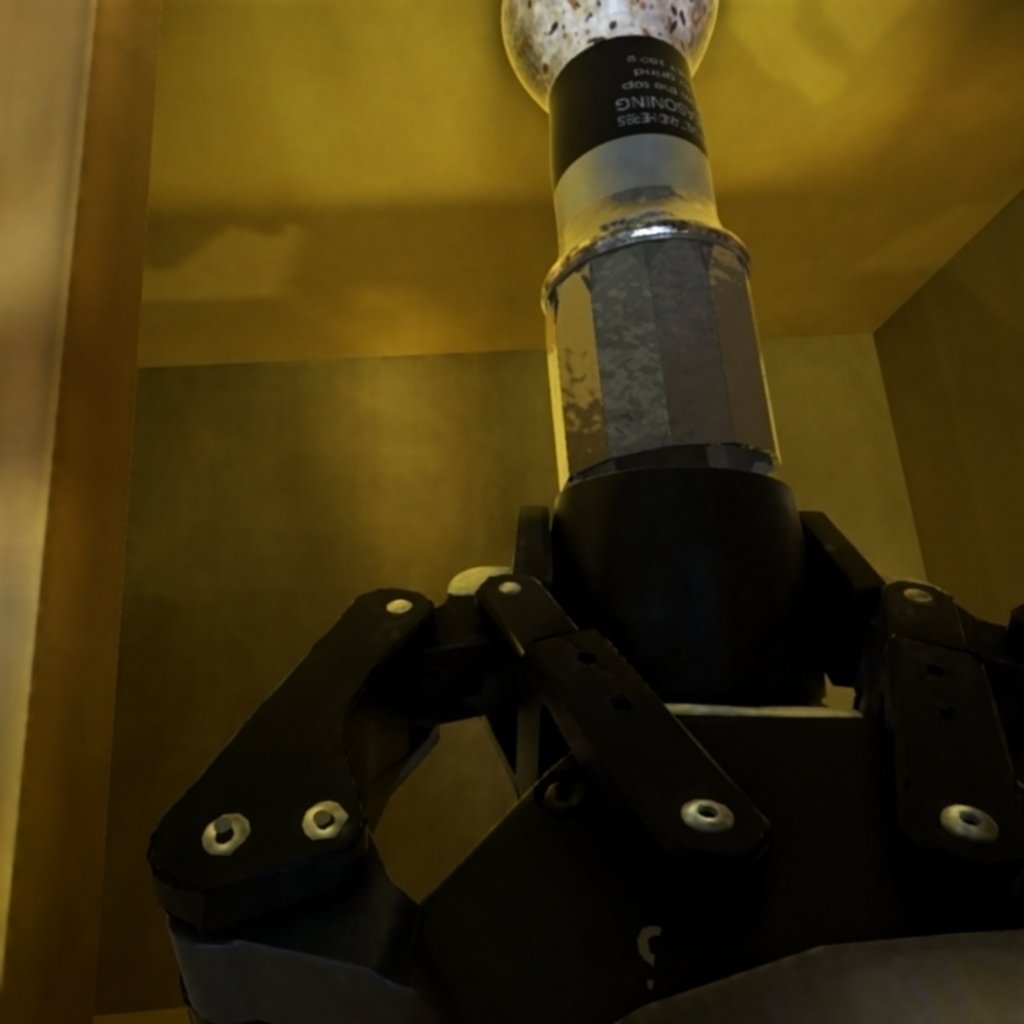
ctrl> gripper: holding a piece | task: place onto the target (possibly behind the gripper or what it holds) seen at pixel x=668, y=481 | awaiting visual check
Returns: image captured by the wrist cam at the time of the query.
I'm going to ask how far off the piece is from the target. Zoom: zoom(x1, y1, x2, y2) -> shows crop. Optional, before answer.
zoom(410, 280, 890, 760)
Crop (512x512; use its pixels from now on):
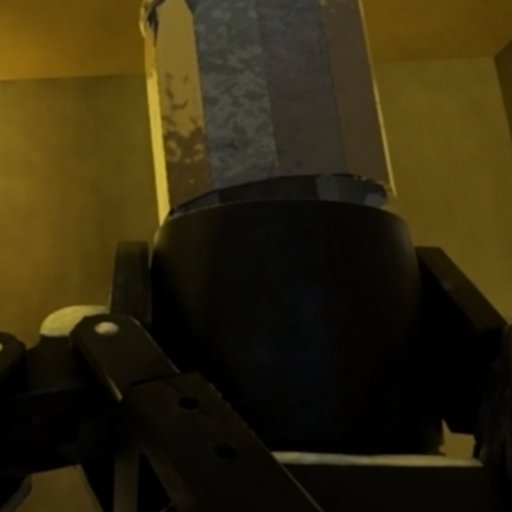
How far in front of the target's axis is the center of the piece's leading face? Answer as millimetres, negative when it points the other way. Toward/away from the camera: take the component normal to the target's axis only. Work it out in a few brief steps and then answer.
Leading end at (277, 233), target at (275, 214)
Gap along the axis ≈ 5.8 mm
Pushed straight on, it lands at (274, 206)
Its miss has a component of 8.2 px toward the viewer
Scale that way ≈ 1.32 px/mm
Offset = 8.2 / 1.32 = 6.2 mm
Answer: 6.2
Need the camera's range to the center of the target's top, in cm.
17.3 cm
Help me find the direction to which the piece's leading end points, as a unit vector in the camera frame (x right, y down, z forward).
[0.02, -0.97, 0.23]
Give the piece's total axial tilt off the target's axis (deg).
6 degrees
